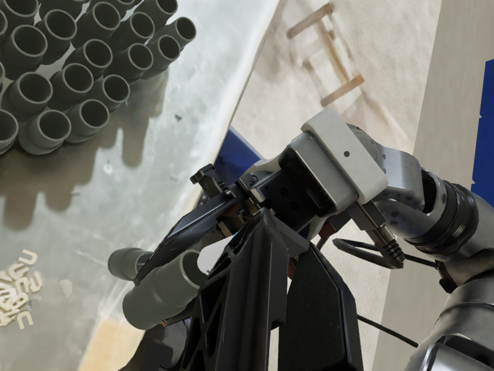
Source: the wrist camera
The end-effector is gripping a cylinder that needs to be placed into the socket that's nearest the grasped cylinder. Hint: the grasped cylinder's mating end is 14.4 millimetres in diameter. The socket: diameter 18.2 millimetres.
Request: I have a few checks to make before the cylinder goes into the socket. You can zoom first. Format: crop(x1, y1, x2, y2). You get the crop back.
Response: crop(160, 230, 260, 330)
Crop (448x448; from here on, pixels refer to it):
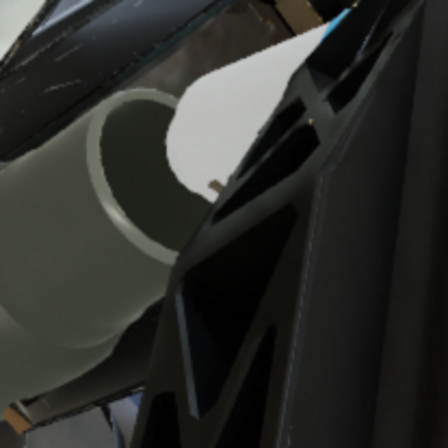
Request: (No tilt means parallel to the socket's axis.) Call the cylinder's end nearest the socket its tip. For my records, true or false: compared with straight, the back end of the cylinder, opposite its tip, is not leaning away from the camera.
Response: True
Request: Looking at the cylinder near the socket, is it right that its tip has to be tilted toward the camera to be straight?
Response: Yes
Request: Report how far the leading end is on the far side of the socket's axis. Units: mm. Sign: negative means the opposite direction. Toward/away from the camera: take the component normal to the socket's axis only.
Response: 2
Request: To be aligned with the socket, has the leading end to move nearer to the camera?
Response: Yes
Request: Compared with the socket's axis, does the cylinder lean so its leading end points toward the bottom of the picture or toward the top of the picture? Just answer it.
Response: Up
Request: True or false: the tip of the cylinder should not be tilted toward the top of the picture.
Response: True
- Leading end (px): (205, 148)
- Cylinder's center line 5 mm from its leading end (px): (231, 139)
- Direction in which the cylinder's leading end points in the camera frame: [-0.62, 0.34, 0.71]
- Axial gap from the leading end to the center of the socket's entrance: 4 mm
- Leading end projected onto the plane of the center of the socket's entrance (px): (180, 167)
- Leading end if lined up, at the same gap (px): (196, 153)
